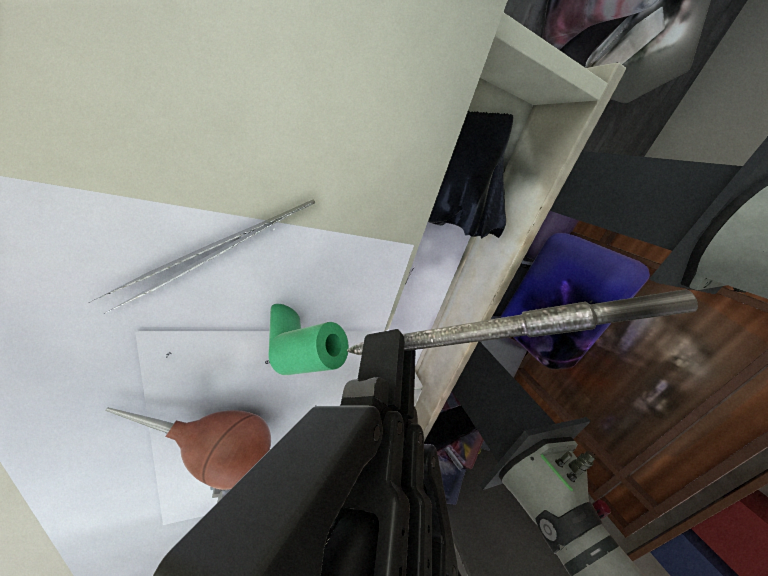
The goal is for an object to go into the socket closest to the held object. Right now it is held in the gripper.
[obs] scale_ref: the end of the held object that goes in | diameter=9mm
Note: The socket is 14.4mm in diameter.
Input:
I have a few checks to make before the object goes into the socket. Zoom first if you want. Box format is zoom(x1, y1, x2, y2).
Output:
zoom(310, 290, 410, 390)
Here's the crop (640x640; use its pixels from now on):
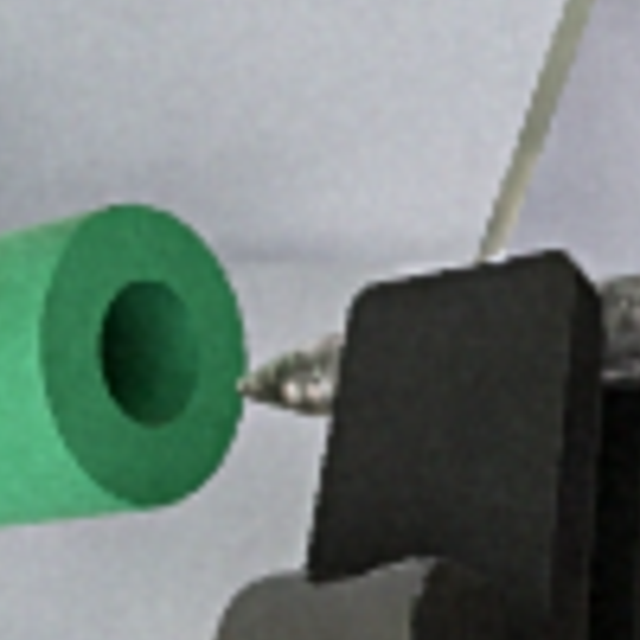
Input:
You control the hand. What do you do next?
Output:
Tilt the object's rear end 5° to the near side, pivoting on its leading end. Shift the object 4.8 mm toward the top of the picture and 2.0 mm to the far side. Then guide it straight in.
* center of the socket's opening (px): (151, 352)
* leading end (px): (240, 388)
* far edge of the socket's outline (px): (199, 344)
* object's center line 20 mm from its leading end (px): (426, 361)
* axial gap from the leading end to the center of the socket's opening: 12.3 mm
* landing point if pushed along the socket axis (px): (143, 404)
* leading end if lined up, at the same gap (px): (246, 334)
